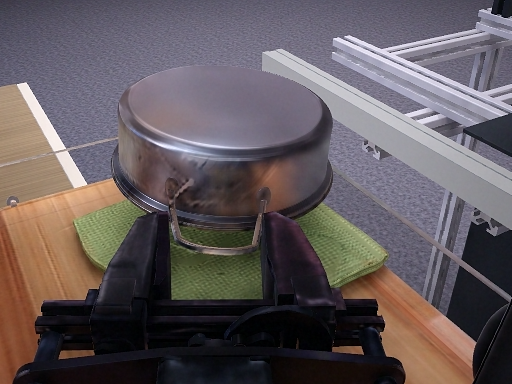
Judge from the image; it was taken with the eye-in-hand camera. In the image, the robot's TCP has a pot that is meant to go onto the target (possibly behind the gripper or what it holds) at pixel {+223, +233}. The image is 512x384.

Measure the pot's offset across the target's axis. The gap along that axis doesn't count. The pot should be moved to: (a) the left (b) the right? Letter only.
a
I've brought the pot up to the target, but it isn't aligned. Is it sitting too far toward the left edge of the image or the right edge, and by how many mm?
The right edge, 0.7 mm
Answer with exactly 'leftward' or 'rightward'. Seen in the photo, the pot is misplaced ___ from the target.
rightward
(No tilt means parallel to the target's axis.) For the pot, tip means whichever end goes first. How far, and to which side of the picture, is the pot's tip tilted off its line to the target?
5° to the left
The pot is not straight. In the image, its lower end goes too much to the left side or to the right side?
left
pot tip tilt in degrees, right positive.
-5
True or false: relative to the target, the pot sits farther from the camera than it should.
True
